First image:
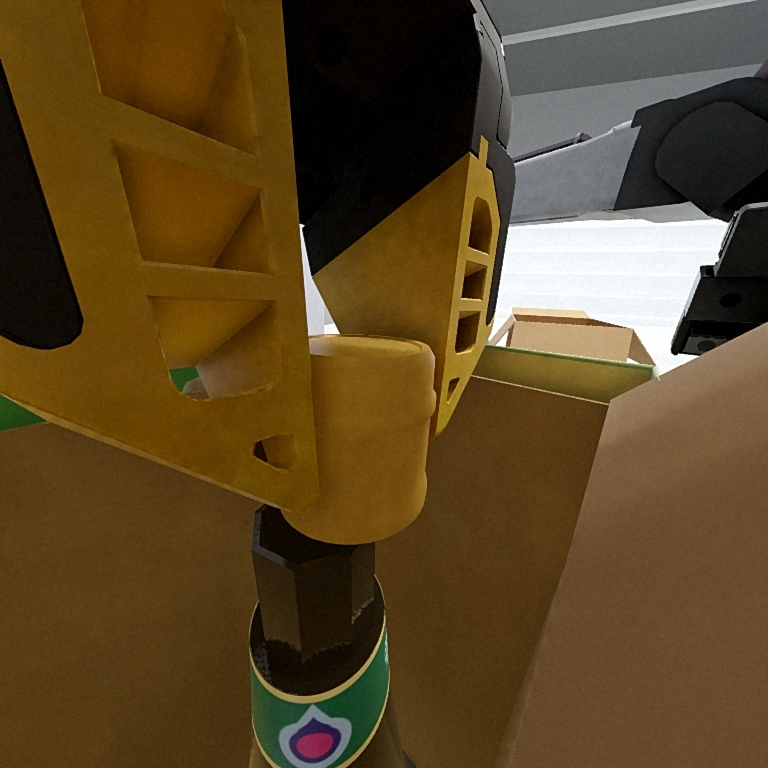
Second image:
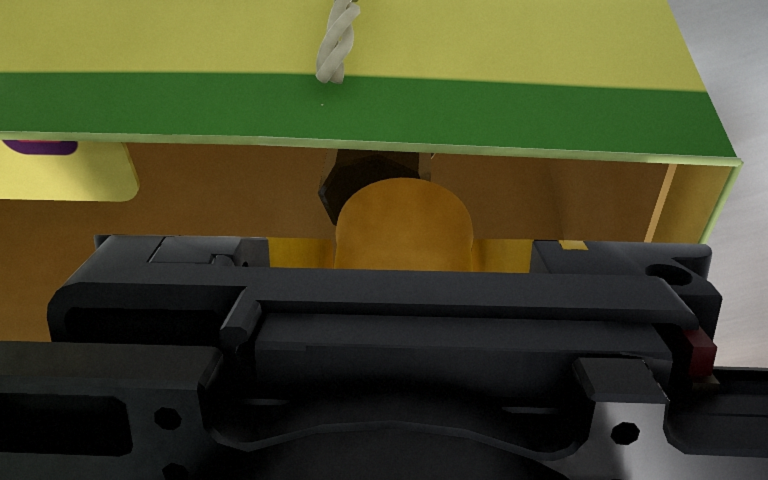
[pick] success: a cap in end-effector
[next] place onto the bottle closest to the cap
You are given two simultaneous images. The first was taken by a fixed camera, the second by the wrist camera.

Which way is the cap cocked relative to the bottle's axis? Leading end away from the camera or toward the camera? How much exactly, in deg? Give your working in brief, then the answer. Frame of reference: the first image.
If it were straight, the cap would be seen about 52° from end-on
It's seen about 53° from end-on
Its back end leans 53 - 52 = 1° away from the camera, so its leading end points toward the camera
=> Toward, 1°
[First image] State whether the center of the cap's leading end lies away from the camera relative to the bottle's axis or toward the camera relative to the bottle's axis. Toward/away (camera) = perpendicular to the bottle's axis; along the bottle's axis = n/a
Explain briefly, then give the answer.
The first image: leading end at (353, 485), bottle at (315, 514)
The second image: leading end at (404, 230), bottle at (374, 199)
Let g be the gap along the axis, d the offset away from the first image's camera, and s the offset to the right in the first image
s ≈ 9.2 mm
In the first image it looks 4.8 mm out along the axis: 0.74 g + 0.67 d - 0.06 s = 4.8
In the second image it looks 6.9 mm out along the axis: 0.65 g - 0.65 d + 0.39 s = 6.9
Solving: g = 6.2 mm, d = 1.1 mm
=> Away
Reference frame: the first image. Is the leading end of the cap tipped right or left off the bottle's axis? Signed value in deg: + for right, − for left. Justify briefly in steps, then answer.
Leading end at (353, 485)
30 mm back along its center line: (355, 361)
If it were straight, that would be at (354, 362)
The difference has a component of 1.7 px right
At about 4.87 px/mm, that's 1.7 / 4.87 = 0.3 mm
Its back end leans asin(0.3 / 30) = 1° that way, so its leading end points left
=> -1
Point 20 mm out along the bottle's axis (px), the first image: (311, 438)
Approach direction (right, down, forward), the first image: [-0.04, 0.95, 0.31]
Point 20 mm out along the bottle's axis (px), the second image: (367, 255)
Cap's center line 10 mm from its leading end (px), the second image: (403, 259)
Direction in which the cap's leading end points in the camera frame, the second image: [0.04, -0.69, 0.73]
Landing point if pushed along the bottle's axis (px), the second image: (405, 214)
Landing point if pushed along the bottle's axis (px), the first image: (353, 506)
